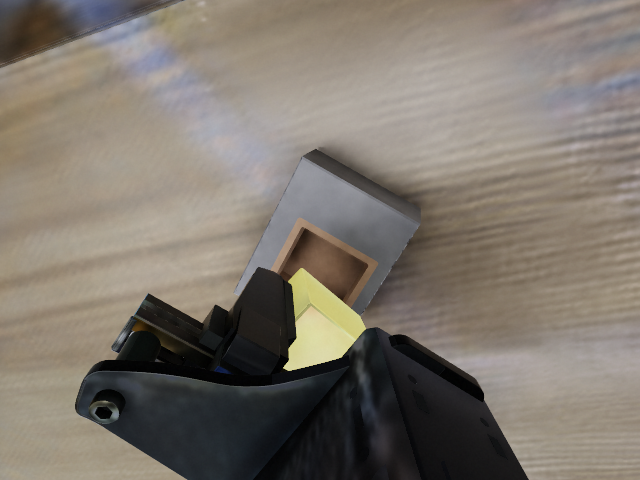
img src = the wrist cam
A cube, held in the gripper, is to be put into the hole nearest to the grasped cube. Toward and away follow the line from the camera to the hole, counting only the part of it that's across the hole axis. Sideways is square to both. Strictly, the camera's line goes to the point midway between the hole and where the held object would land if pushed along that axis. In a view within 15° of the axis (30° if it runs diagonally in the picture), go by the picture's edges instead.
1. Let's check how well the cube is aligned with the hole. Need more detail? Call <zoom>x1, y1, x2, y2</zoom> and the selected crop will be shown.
<zoom>230, 180, 440, 390</zoom>
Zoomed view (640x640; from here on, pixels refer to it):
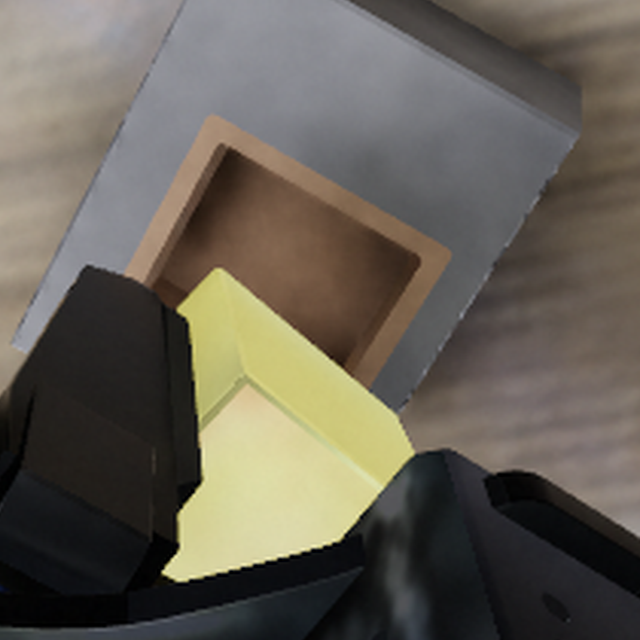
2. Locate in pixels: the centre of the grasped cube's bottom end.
(225, 431)
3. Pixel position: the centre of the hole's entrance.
(267, 292)
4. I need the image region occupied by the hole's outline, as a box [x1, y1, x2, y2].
[120, 140, 424, 436]
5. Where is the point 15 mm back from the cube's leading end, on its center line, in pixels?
(237, 492)
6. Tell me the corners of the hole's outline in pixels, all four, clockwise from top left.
(219, 140), (424, 258), (313, 436), (120, 324)
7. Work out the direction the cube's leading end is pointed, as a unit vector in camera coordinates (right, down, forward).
[-0.12, -0.26, 0.96]
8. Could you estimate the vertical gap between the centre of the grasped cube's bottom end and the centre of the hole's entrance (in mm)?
27.4 mm
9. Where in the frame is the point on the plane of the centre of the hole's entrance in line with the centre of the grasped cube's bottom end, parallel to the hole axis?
(274, 336)
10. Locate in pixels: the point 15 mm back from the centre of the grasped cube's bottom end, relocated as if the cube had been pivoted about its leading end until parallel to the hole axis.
(191, 497)
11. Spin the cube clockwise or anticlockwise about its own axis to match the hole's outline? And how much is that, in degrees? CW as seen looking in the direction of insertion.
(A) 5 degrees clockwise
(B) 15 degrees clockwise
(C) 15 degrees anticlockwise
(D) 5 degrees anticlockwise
C
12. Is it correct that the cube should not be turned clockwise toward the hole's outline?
Yes
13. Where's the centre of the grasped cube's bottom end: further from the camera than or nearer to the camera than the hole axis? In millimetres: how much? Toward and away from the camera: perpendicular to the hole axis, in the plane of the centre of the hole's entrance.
further, 5.1 mm
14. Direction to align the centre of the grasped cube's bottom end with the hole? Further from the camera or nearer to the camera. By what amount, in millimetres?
nearer, 5.1 mm
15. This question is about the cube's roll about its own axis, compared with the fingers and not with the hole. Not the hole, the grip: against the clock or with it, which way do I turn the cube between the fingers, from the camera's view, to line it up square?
against
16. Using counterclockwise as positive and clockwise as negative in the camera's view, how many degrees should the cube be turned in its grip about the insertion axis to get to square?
+8°
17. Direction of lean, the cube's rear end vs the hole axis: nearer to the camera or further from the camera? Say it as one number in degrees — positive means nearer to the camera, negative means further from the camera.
11
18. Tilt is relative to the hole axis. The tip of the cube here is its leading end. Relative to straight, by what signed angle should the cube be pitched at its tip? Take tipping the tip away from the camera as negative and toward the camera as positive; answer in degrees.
+11°
